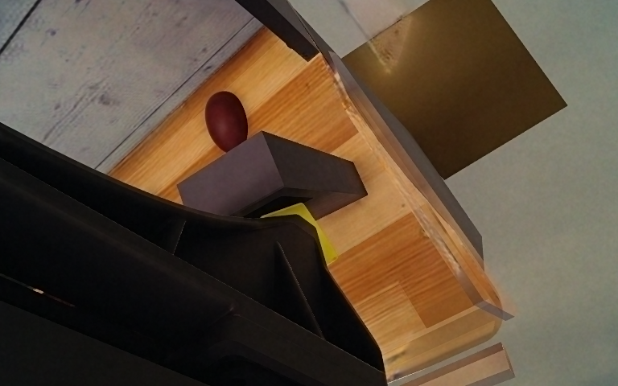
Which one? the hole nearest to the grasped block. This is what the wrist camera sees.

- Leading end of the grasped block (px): [263, 224]
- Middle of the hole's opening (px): [270, 212]
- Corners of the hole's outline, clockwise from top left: [222, 227], [281, 196], [313, 197], [262, 224]
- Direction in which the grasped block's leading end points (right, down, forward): [-0.54, -0.81, 0.23]
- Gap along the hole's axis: 4.2 mm
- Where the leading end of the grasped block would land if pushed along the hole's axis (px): [260, 216]
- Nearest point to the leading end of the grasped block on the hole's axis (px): [273, 220]

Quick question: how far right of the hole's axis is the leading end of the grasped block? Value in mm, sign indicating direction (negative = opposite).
-4.9

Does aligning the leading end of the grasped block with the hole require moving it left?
No

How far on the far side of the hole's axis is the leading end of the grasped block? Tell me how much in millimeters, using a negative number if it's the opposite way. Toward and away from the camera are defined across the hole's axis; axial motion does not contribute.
-0.1

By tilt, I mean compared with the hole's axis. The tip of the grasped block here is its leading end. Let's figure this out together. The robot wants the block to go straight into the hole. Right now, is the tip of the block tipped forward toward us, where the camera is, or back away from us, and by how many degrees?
Back away from us, 2.5 degrees.

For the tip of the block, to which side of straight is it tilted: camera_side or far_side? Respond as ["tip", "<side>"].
["tip", "far_side"]

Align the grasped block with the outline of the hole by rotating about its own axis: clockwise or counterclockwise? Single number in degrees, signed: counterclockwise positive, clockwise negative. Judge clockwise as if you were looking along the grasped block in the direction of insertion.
-13.5

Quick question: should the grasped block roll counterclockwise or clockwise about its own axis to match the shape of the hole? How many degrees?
Clockwise, 13.5 deg
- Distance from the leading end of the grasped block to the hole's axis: 4.9 mm
